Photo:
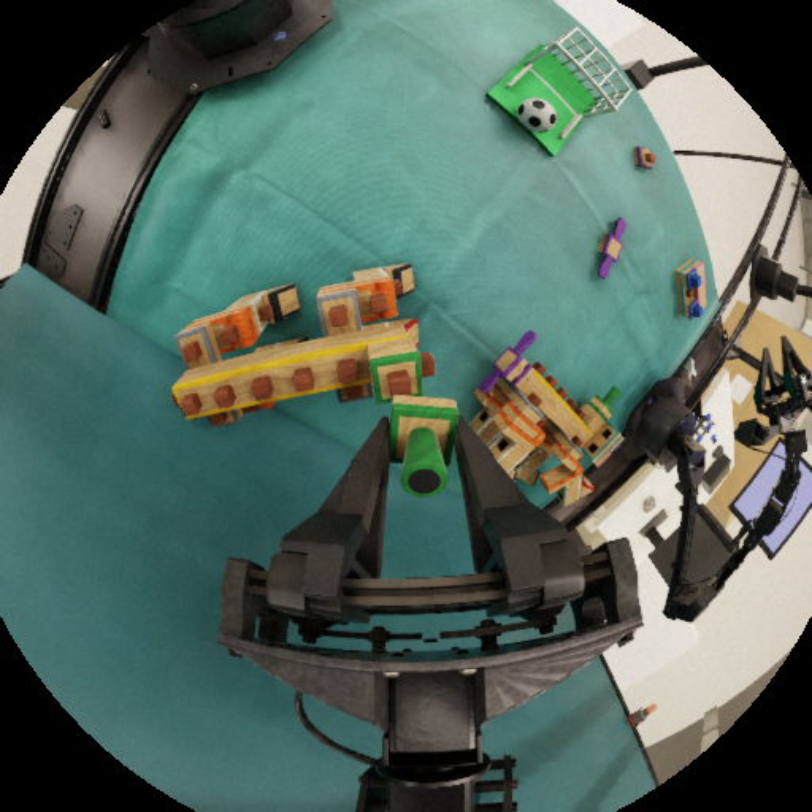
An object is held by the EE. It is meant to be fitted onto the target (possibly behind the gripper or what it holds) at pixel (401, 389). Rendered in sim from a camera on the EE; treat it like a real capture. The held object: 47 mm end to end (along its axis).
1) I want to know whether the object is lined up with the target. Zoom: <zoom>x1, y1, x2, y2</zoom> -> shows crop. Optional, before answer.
<zoom>360, 340, 530, 510</zoom>
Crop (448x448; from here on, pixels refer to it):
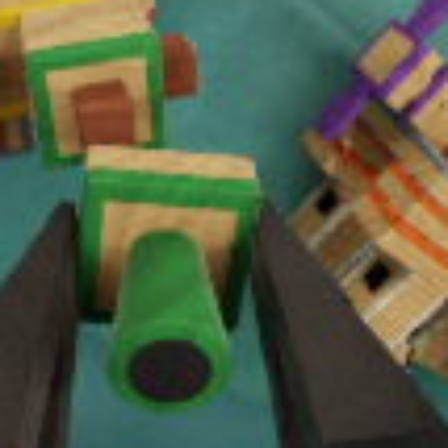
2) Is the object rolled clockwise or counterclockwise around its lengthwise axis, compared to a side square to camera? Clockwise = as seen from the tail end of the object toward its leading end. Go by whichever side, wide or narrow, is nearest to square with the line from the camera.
clockwise
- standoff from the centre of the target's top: 32.9 mm
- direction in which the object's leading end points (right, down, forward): [0.02, -0.44, 0.90]
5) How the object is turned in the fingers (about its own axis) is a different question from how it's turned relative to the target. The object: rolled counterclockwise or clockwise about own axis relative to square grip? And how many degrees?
9° clockwise
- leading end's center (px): (162, 220)
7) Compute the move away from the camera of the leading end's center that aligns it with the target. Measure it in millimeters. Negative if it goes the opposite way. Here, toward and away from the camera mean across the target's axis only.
-4.4
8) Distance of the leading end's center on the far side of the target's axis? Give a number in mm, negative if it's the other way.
4.4
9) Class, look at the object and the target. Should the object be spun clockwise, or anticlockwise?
anticlockwise
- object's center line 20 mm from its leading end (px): (164, 274)
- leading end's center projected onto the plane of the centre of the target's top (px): (130, 139)
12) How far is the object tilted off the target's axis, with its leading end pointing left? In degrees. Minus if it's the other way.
-9
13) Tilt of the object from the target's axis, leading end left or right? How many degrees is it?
9° right
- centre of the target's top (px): (108, 129)
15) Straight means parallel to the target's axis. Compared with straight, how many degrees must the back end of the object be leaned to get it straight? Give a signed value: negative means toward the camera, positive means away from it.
+10°
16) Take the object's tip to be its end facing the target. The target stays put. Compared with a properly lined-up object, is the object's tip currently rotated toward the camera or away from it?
The tip is rotated 10° away from the camera.
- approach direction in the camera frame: [-0.18, -0.53, 0.83]
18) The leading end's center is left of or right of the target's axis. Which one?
right
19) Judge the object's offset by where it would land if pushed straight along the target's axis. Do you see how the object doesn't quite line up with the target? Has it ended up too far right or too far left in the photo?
It's ended up too far right.
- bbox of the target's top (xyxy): [77, 100, 138, 158]
